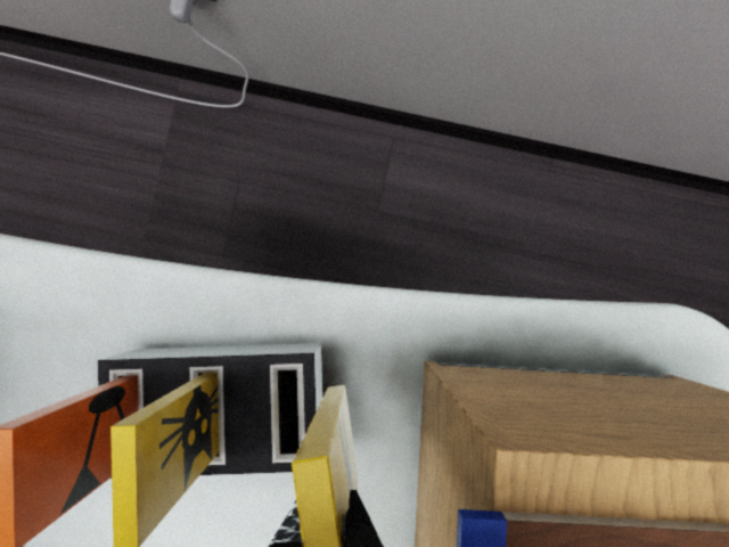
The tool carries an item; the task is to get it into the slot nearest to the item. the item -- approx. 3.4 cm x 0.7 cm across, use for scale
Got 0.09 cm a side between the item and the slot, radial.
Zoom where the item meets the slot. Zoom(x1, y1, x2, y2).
zoom(150, 247, 450, 547)
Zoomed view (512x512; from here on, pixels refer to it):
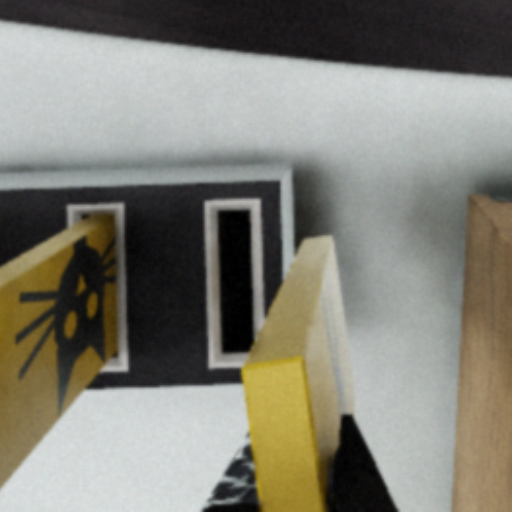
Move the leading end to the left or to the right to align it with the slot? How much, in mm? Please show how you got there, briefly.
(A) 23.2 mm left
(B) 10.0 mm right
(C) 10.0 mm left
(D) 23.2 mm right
Leading end at [328, 312], slot at [234, 283]
Gap along the axis ≈ 16.0 mm
Pushed straight in, it lands at [331, 290]
Its miss has a component of 93.6 px to the right
Scale that way ≈ 4.03 px/mm
Offset = 93.6 / 4.03 = 23.2 mm
Answer: A
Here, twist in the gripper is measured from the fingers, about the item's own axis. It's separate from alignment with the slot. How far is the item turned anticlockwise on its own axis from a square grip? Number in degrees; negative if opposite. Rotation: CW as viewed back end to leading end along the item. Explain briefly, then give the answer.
Across its leading end, its midline runs from [313, 314] to [343, 309]
Square in the fingers, that would run from [313, 312] to [343, 311]
So it's rolled about 7° anticlockwise
Answer: 7
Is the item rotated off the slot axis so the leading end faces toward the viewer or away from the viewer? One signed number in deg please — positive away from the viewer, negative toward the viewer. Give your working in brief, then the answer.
If it were straight, the item would be seen about 18° from end-on
It's seen about 14° from end-on
Its back end leans 18 - 14 = 4° toward the viewer, so its leading end points away from the viewer
Answer: 4
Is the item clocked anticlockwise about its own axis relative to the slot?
yes
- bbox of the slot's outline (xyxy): [211, 206, 258, 360]
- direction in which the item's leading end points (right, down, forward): [-0.01, 0.10, 0.99]
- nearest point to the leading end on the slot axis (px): [223, 304]
